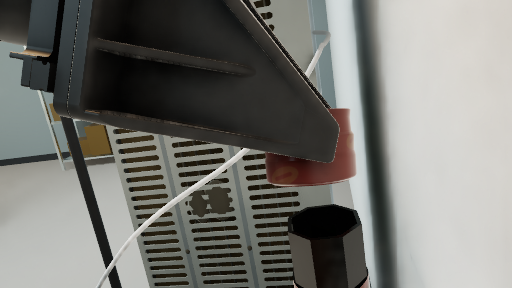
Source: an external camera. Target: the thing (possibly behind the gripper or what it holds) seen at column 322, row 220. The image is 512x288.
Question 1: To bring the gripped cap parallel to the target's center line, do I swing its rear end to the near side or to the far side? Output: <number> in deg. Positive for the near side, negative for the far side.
16
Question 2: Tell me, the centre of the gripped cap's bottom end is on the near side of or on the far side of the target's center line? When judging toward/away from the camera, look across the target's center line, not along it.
far side
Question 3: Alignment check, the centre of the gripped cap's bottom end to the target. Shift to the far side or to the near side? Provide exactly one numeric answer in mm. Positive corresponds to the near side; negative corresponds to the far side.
5.7
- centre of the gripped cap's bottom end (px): (311, 181)
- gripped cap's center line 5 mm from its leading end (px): (310, 167)
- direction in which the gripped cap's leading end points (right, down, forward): [0.09, 1.00, 0.00]
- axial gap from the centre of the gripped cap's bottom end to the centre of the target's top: 13.0 mm
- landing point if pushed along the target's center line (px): (315, 214)
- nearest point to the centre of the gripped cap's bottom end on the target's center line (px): (318, 186)
